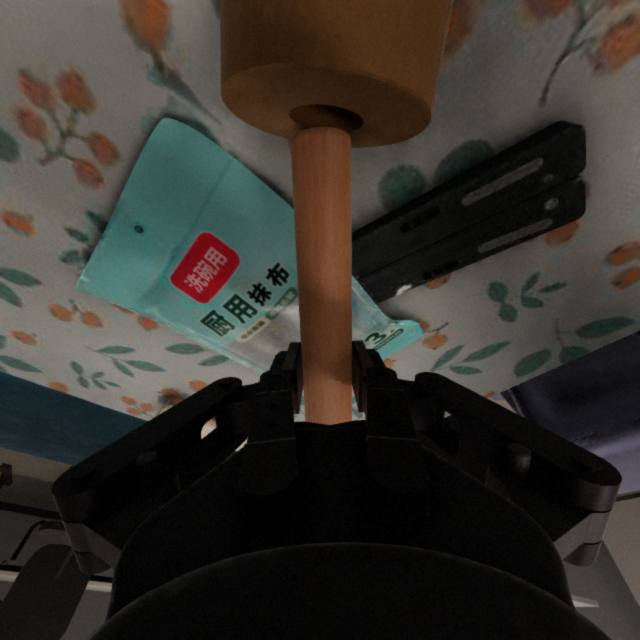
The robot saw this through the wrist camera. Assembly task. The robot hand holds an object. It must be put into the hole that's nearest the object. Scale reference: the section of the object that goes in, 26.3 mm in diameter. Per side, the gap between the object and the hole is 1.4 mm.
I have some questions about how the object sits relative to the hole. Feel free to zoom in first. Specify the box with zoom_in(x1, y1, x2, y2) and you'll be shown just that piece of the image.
zoom_in(220, 60, 540, 380)
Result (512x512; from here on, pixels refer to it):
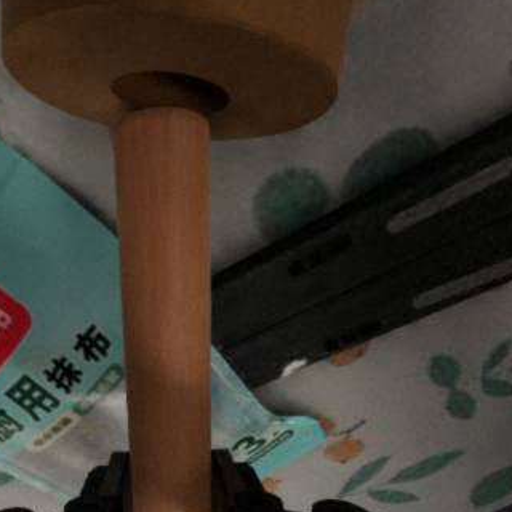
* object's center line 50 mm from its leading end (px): [166, 311]
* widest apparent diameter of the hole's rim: 120 px
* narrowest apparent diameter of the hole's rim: 42 px
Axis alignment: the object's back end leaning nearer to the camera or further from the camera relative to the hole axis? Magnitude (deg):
nearer, 1°
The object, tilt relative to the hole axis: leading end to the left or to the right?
left
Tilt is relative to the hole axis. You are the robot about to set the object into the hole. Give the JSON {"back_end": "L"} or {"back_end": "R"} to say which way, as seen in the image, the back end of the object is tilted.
{"back_end": "R"}
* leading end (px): [160, 120]
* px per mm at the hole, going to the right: 4.1
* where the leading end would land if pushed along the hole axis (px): [161, 108]
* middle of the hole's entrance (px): [170, 95]
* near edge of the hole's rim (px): [173, 72]
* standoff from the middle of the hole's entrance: 2.9 mm
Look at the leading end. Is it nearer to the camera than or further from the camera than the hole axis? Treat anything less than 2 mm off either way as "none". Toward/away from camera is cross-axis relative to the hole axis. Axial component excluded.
further
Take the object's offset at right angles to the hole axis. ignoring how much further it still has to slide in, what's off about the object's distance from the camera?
it's too far
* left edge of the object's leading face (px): [113, 122]
